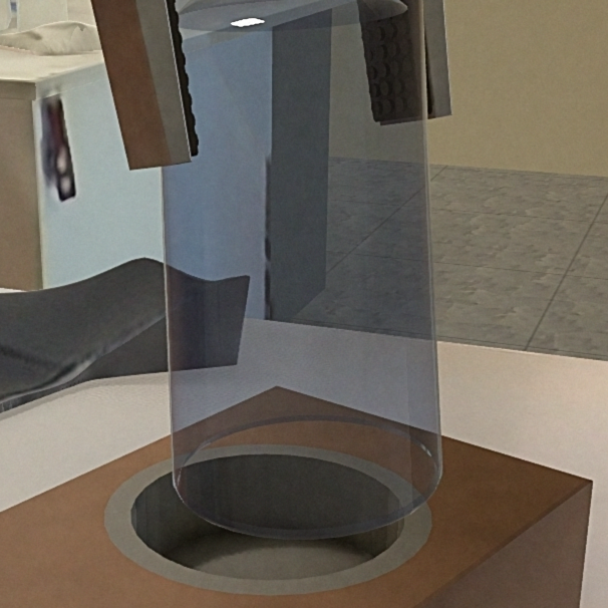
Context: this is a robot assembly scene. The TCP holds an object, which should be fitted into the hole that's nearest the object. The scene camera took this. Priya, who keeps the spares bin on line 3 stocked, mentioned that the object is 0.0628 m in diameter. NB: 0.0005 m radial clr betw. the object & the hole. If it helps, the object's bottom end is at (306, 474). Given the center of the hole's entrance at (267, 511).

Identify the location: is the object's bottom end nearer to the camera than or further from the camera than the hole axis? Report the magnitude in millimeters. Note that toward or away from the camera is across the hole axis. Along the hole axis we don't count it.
further, 4 mm
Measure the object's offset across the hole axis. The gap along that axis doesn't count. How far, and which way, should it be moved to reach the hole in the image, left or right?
9 mm left
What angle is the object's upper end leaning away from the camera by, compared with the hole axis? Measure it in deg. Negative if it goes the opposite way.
-1
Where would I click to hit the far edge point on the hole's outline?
(269, 453)
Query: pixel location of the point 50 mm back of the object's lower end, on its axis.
(298, 271)
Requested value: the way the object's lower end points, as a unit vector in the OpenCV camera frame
[0.06, 0.92, 0.39]
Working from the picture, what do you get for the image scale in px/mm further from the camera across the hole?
2.0
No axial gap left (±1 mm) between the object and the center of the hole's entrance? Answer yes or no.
no
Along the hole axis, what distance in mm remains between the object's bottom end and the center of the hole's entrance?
7 mm
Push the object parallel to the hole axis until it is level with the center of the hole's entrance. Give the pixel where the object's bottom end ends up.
(306, 503)
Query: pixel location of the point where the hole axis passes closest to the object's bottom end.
(267, 482)
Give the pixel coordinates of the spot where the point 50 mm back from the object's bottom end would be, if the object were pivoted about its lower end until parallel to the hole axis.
(310, 269)
